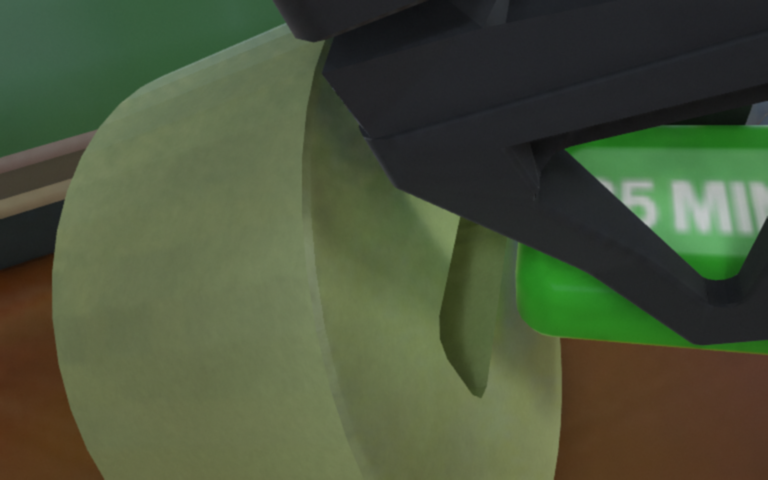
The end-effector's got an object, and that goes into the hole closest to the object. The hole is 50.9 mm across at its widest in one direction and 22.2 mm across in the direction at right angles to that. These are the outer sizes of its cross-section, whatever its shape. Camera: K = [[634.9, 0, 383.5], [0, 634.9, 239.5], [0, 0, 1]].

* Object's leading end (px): (521, 224)
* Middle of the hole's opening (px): (478, 269)
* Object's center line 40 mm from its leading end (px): (718, 232)
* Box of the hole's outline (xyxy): [434, 148, 509, 410]
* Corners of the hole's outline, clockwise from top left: (474, 148), (509, 219), (483, 410), (434, 340)
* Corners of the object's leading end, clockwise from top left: (527, 129), (527, 181), (514, 326), (513, 280)
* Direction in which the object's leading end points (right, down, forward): [-0.97, -0.05, 0.26]
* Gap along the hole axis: 4.9 mm
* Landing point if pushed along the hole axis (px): (500, 228)
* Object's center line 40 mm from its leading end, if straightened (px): (720, 185)

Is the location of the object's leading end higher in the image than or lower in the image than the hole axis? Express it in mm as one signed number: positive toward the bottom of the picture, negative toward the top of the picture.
-7.8

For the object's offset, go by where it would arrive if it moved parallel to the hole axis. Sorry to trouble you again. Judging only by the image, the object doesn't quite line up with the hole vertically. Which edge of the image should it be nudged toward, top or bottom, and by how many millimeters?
Bottom, 7.8 mm

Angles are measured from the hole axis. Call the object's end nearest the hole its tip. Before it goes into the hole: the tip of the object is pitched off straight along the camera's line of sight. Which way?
Toward the lens

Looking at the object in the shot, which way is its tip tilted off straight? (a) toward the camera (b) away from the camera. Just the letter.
a

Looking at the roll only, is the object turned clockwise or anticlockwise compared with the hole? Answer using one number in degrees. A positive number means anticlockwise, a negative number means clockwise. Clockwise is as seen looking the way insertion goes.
5.8

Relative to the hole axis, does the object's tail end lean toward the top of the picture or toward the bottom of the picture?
Down

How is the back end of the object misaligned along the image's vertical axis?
Tilted down

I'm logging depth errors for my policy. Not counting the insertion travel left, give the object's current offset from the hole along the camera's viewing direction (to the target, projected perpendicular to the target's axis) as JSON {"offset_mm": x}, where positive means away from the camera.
{"offset_mm": 18.3}

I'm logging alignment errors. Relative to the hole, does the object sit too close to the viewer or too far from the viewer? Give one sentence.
It sits too far from the viewer.
